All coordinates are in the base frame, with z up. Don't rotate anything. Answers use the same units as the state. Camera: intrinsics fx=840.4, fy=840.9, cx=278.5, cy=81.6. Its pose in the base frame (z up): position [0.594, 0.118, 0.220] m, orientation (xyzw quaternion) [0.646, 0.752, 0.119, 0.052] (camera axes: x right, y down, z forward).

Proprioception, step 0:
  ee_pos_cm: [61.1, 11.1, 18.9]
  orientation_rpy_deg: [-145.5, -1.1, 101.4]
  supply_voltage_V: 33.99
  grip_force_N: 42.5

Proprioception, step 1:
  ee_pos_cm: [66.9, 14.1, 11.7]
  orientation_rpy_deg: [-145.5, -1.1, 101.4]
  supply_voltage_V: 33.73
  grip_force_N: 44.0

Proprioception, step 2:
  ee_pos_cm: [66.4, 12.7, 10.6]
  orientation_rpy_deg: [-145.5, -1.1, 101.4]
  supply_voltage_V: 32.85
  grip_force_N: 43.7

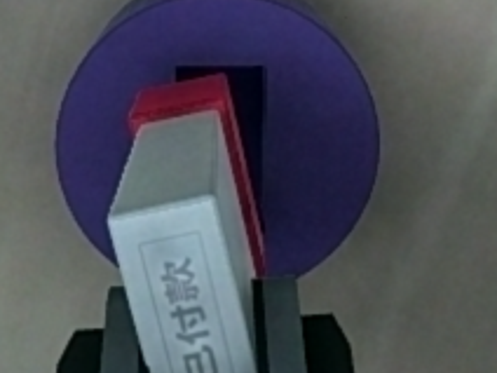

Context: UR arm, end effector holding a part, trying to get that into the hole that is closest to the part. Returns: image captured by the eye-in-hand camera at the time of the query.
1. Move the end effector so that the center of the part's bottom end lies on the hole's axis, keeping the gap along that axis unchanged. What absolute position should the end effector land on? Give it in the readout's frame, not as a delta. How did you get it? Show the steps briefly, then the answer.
Now at [66.4, 12.7, 10.6]
Move by [0.1, 0.4, 0.0]
x: 66.4 + 0.1 = 66.5
y: 12.7 + 0.4 = 13.1
z: 10.6 + 0.0 = 10.6
Answer: [66.5, 13.1, 10.6]
